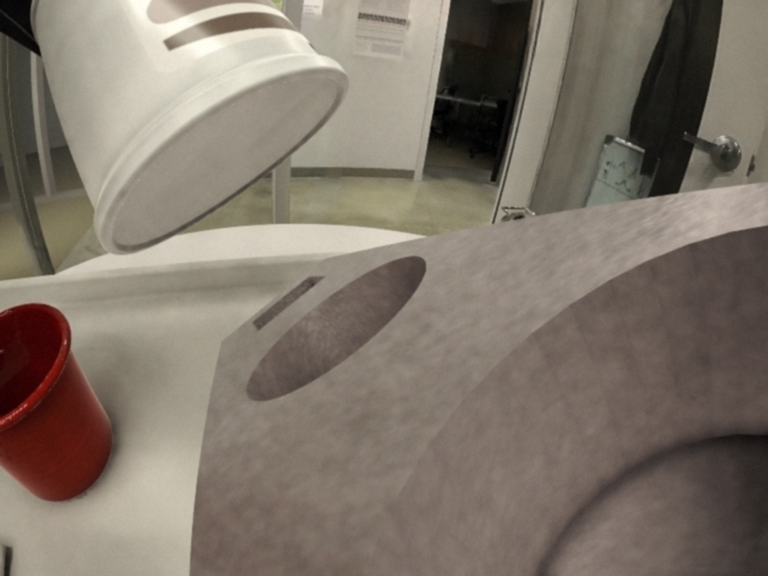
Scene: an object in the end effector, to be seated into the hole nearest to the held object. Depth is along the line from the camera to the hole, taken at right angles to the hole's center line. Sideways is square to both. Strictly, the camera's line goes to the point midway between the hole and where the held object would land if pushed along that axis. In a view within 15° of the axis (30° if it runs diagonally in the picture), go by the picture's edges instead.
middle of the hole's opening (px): [331, 321]
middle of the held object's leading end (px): [230, 169]
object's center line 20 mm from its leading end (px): [173, 80]
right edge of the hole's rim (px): [416, 256]
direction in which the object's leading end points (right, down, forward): [0.55, 0.80, 0.24]
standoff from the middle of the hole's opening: 35.4 mm
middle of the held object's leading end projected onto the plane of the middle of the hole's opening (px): [358, 344]
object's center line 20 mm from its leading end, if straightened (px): [171, 80]
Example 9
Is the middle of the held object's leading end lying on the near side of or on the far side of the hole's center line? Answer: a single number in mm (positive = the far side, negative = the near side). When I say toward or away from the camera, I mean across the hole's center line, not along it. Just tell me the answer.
-23.4
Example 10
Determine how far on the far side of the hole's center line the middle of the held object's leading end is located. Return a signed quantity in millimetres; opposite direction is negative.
-23.4
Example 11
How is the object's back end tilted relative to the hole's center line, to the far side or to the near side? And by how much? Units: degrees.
1 deg to the far side
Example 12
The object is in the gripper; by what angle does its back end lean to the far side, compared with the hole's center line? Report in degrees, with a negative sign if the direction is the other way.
1
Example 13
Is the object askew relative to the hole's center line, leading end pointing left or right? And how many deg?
1 deg left
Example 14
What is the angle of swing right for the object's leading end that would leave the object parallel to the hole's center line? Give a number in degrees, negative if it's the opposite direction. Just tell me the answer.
1
